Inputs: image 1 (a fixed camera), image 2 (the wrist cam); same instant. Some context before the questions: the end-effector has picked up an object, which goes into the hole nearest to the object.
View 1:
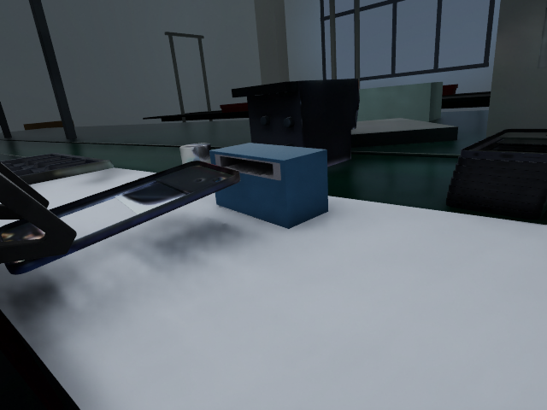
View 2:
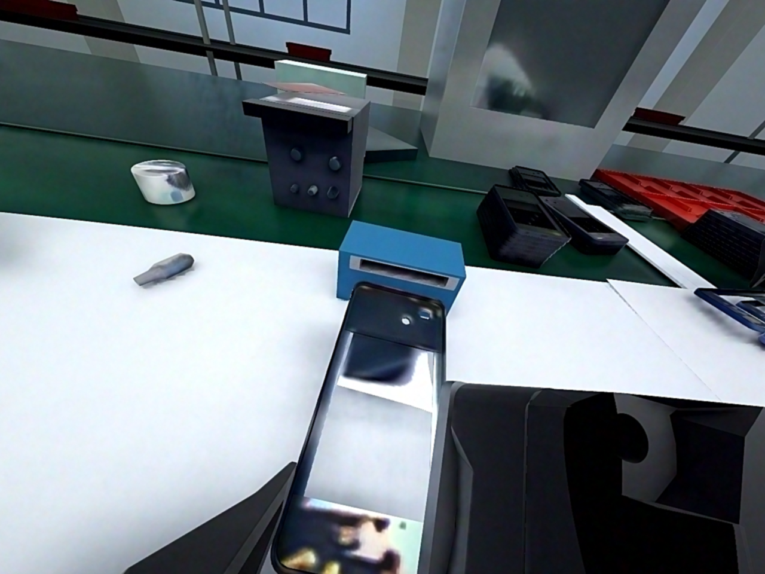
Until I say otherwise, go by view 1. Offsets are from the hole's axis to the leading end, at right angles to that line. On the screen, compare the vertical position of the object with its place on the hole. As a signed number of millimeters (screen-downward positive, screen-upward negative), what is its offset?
-3.0 mm
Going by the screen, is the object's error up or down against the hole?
The error is up on the screen.
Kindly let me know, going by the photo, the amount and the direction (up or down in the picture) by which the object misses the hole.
Up, 3.0 mm
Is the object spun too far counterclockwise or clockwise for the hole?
Clockwise
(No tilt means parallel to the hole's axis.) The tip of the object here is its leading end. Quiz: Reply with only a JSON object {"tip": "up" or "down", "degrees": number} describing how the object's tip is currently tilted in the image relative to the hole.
{"tip": "up", "degrees": 6}
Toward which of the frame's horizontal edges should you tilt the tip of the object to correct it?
Toward the bottom edge
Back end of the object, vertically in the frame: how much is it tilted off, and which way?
6°, down
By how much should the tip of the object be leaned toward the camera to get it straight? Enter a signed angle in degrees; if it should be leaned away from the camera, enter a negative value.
-2°
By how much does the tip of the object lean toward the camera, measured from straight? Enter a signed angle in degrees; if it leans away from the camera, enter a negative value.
2°
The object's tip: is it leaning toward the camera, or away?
toward
